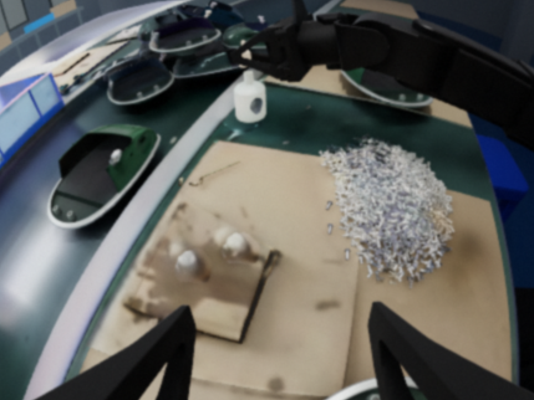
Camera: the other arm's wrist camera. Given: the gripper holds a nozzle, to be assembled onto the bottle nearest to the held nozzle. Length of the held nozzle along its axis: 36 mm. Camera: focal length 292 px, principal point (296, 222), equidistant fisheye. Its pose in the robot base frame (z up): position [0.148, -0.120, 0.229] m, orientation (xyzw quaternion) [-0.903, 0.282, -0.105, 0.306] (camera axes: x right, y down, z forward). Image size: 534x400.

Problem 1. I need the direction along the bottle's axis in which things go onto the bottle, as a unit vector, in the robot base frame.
[0.00, 0.00, -1.00]
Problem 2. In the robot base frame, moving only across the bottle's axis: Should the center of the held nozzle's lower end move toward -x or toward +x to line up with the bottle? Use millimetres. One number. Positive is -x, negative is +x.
-2.8
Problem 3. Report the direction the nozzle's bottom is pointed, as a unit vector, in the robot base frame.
[0.04, -0.04, -1.00]
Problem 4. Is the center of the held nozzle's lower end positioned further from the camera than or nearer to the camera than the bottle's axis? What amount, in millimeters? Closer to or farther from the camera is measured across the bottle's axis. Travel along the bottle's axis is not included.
Unclear from this view: probably between 3.0 mm nearer and 16.0 mm further. A closer look or another angle would help.
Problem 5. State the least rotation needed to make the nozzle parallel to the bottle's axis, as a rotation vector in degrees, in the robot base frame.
[2, 3, 0]
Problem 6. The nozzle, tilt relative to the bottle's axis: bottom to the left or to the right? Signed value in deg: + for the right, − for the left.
3
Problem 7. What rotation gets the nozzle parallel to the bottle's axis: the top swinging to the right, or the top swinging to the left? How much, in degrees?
right, 3 degrees
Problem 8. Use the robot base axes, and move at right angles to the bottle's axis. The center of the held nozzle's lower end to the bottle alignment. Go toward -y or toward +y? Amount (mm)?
Can't tell exactly from this view: somewhere between 10.0 mm -y and 4.0 mm +y. I'd look again from closer, or from another side.
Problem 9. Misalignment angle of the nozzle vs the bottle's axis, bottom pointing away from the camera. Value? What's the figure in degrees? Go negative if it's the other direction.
-1
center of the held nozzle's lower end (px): (245, 65)
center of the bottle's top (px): (248, 72)
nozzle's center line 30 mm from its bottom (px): (242, 45)
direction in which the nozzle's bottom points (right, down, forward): [0.04, 0.62, 0.79]
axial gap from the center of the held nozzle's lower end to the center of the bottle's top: 11.7 mm
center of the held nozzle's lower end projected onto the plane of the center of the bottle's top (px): (246, 72)
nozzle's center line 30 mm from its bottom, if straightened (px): (244, 45)
